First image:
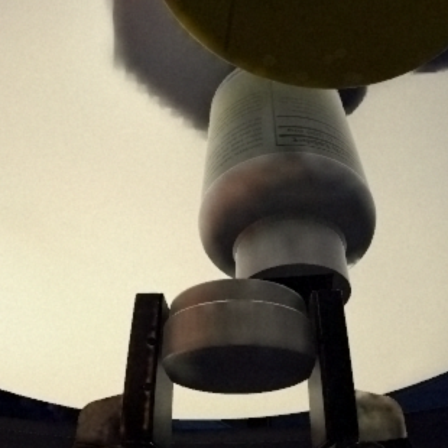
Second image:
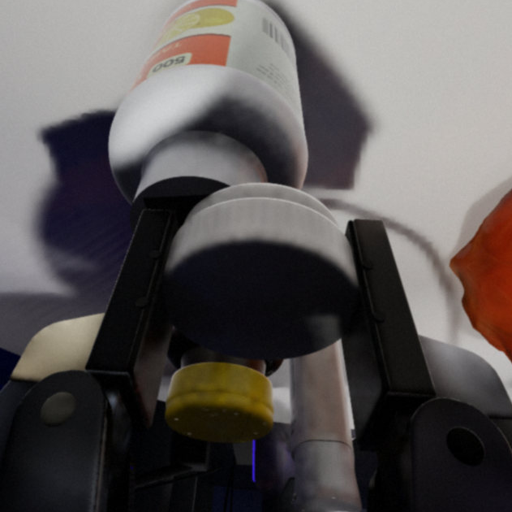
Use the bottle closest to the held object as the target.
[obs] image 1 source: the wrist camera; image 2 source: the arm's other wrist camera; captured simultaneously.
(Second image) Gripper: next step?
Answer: Tilt the held object's back end 3 degrees away from the camera, pivoting on its leading end. Move the held object 15.2 mm left and 1.2 mm away from the camera. Then push it straight on.
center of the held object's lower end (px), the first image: (237, 313)
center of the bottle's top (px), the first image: (293, 298)
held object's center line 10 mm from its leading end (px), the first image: (238, 348)
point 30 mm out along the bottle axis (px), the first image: (301, 403)
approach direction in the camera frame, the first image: [-0.01, -0.79, 0.61]
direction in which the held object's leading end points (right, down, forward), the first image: [-0.03, -0.82, 0.57]
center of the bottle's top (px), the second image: (196, 228)
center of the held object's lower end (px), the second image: (260, 246)
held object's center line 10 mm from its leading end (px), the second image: (259, 281)
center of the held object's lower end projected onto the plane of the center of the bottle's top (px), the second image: (260, 231)
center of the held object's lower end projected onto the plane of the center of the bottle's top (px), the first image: (238, 298)
